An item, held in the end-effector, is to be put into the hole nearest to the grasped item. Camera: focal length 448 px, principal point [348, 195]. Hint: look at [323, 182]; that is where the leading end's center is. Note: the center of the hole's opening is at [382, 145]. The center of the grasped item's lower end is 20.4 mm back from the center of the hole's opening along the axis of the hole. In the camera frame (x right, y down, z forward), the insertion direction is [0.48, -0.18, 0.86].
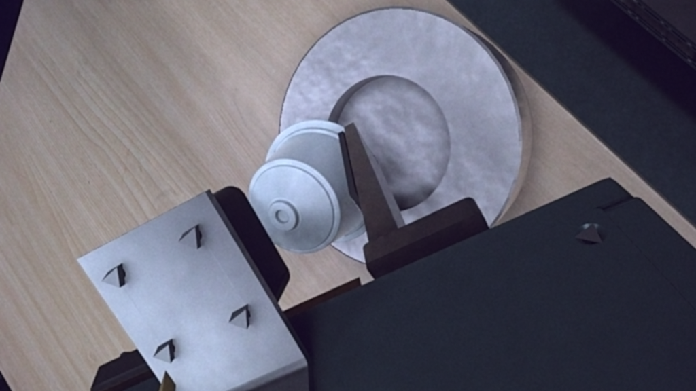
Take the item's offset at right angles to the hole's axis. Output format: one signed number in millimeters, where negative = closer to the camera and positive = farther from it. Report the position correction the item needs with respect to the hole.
-21.2

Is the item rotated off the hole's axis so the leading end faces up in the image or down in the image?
Up

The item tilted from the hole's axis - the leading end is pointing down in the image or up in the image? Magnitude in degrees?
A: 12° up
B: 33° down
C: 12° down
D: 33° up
A

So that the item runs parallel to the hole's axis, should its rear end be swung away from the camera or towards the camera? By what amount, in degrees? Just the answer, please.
Away, 5°

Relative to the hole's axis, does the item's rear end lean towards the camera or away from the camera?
Towards

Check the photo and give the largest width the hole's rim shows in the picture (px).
138 px

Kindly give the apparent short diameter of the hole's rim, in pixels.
125 px

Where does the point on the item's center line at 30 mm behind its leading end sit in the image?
[289, 210]

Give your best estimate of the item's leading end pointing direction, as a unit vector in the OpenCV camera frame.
[0.36, -0.36, 0.86]

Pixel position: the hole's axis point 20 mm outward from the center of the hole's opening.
[361, 149]

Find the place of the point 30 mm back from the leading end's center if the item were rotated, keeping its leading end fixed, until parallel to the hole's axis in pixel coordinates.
[279, 195]

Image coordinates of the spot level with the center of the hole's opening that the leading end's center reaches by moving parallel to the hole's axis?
[346, 176]
